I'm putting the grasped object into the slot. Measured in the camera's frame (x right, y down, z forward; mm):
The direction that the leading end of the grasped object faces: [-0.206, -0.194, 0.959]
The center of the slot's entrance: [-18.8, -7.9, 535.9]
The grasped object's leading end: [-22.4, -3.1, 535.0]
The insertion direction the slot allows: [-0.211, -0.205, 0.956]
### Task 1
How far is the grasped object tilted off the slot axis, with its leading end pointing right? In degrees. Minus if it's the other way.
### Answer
0.3
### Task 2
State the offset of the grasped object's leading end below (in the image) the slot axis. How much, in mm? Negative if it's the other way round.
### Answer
4.5
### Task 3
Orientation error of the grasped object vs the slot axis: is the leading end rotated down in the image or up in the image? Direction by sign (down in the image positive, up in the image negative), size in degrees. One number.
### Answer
0.7
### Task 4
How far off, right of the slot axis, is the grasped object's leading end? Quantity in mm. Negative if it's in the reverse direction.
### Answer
-3.9
